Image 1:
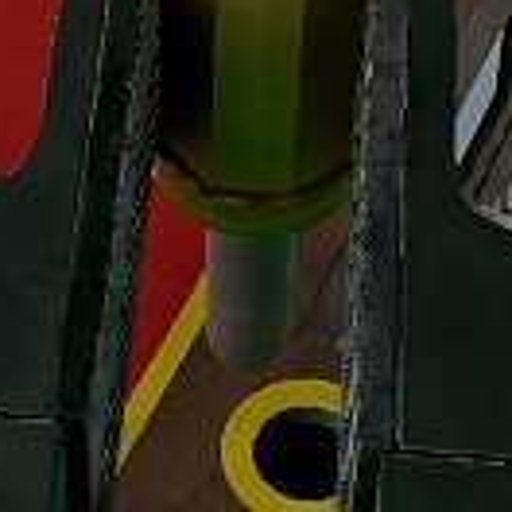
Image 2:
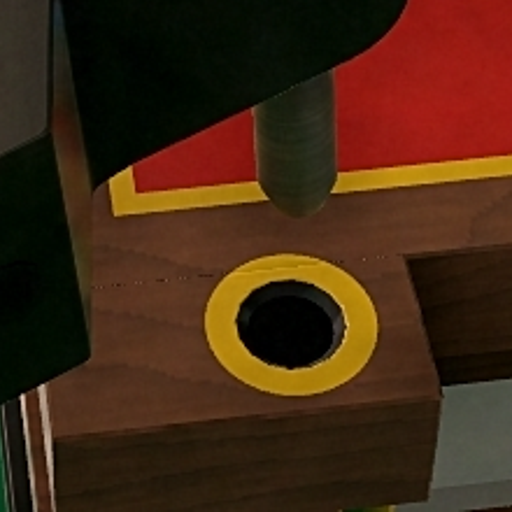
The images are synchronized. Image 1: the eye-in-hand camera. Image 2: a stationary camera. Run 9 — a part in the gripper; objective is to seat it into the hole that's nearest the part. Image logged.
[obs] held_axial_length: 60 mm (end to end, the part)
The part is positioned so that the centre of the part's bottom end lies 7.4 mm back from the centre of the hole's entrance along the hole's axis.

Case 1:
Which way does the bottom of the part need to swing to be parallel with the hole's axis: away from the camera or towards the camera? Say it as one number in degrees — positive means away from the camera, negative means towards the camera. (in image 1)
-4.9

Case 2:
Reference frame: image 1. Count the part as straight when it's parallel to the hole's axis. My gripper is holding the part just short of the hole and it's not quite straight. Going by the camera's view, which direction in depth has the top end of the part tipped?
Toward the camera

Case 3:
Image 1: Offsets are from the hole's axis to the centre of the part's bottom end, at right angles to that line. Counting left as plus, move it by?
-5.1 mm

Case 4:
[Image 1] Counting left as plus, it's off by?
5.1 mm

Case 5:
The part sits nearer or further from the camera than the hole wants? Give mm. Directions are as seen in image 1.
Further, 3.3 mm.
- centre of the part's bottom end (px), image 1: [245, 349]
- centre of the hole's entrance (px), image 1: [308, 452]
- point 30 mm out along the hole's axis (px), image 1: [329, 184]
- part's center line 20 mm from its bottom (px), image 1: [254, 187]
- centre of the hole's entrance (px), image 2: [291, 323]
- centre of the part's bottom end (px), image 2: [298, 197]
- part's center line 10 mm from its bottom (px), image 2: [294, 114]
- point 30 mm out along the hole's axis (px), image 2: [308, 50]
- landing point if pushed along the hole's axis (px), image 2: [294, 259]
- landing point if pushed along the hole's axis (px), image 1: [243, 410]

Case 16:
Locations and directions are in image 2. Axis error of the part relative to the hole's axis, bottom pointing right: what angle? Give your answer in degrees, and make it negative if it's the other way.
3.9

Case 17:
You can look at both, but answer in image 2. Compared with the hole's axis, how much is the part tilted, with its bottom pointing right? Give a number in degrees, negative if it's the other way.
3.9
